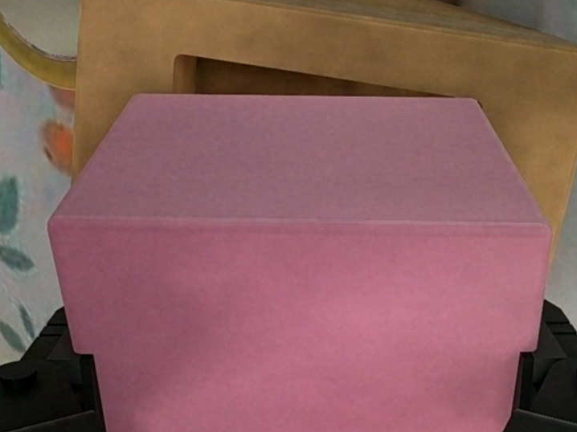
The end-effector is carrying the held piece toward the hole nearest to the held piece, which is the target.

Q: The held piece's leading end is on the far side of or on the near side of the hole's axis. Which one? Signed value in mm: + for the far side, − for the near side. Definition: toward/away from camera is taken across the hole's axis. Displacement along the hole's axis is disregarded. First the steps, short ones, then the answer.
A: Leading end at (308, 240), hole at (312, 222)
Gap along the axis ≈ 16.2 mm
Pushed straight in, it lands at (309, 218)
Its miss has a component of 4.4 px to the near side
Scale that way ≈ 3.87 px/mm
Offset = 4.4 / 3.87 = 1.1 mm
Answer: -1.1
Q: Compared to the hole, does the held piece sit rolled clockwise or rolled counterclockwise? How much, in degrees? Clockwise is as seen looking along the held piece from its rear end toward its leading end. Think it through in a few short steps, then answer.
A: Across its leading end, its midline runs from (148, 239) to (468, 241)
Matched to the hole, that would run from (148, 220) to (464, 259)
So it's rolled about 8° counterclockwise
Answer: counterclockwise, 8°
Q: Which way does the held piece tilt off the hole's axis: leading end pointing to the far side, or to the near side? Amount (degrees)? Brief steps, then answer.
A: Leading end at (308, 240)
50 mm back along its center line: (306, 384)
If it were straight, that would be at (302, 342)
The difference has a component of 44.0 px to the far side
At about 5.33 px/mm, that's 44.0 / 5.33 = 8.3 mm
Its rear end leans asin(8.3 / 50) = 10° that way, so its leading end points to the near side
Answer: near side, 10°
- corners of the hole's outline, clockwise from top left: (176, 53), (490, 100), (432, 371), (151, 333)
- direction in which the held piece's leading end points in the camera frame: [0.00, -0.47, 0.88]
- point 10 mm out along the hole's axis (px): (311, 236)
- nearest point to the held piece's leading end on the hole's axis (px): (311, 245)
